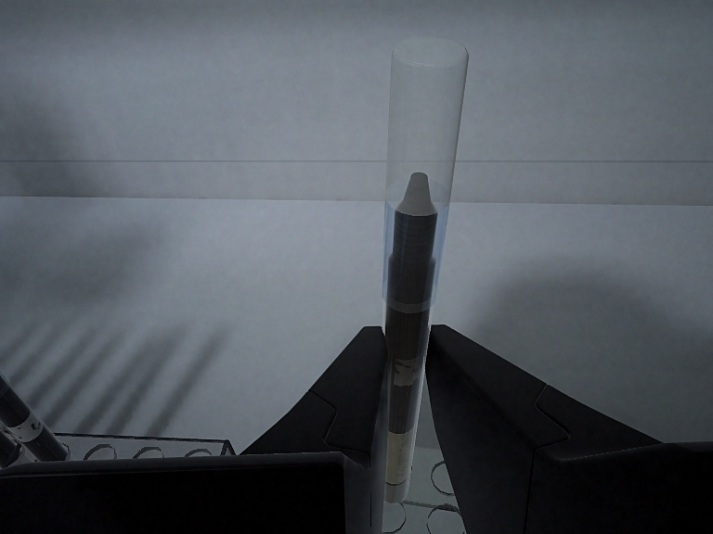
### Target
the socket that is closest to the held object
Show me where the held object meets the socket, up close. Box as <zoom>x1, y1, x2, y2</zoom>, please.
<zoom>320, 364, 490, 534</zoom>
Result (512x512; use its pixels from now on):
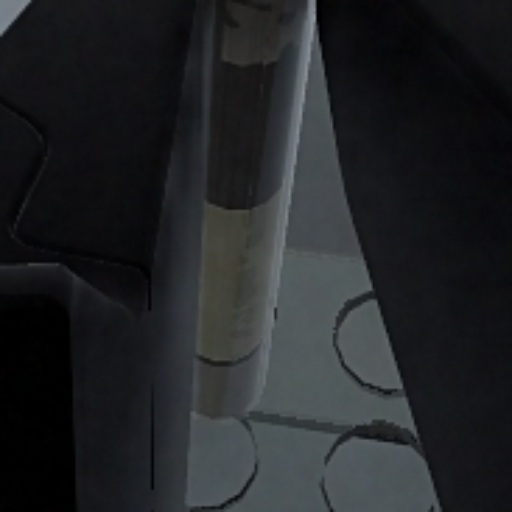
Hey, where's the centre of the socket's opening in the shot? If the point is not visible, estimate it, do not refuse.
(201, 451)
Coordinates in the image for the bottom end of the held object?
(216, 376)
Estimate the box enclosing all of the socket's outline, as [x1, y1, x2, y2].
[148, 397, 256, 507]
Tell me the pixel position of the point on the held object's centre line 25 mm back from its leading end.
(227, 256)
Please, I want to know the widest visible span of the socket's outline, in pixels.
111
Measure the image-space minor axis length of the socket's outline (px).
107
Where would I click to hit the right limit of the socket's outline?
(256, 443)
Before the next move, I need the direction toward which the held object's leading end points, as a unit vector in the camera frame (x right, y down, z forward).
[0.01, 0.72, 0.70]
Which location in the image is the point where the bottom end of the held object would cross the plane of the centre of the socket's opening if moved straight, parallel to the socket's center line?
(226, 454)
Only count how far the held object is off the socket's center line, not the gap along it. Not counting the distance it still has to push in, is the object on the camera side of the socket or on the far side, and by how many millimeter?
On the camera side, 0.7 mm.
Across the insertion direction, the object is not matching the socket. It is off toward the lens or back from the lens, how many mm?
Toward the lens, 0.7 mm.
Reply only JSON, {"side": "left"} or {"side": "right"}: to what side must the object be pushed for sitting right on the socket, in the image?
{"side": "left"}
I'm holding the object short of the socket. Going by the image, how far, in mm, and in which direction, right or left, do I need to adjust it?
2.6 mm, left
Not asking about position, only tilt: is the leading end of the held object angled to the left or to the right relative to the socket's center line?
Left
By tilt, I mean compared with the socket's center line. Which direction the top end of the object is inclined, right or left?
It is inclined to the right.
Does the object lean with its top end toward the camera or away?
toward
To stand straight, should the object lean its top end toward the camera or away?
away
